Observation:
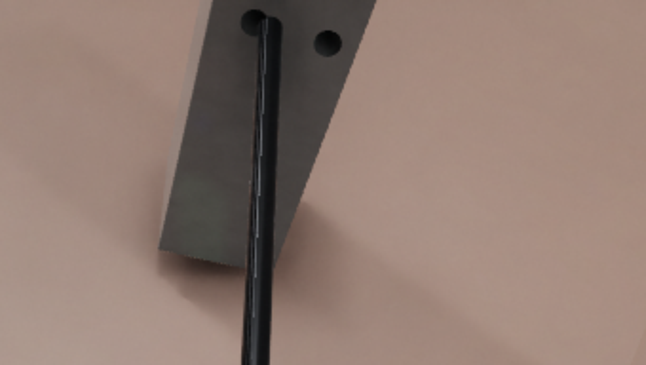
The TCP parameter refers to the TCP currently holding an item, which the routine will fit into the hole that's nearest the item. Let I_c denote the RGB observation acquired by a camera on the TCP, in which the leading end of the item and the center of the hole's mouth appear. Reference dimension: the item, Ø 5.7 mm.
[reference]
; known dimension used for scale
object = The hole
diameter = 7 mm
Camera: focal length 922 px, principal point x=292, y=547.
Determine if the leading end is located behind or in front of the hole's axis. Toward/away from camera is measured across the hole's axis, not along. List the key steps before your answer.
Leading end at x=270, y=27, hole at x=254, y=23
Gap along the axis ≈ 6.0 mm
Pushed straight in, it lands at x=271, y=10
Its miss has a component of 13.7 px toward the viewer
Scale that way ≈ 3.98 px/mm
Offset = 13.7 / 3.98 = 3.4 mm
Answer: In front
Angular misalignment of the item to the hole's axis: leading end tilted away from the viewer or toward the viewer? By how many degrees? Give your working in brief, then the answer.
If it were straight, the item would be seen about 35° from end-on
It's seen about 39° from end-on
Its back end leans 39 - 35 = 4° away from the viewer, so its leading end points toward the viewer
Answer: 4° toward
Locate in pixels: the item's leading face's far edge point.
x=269, y=38
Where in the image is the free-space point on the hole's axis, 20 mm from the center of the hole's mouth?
x=252, y=79
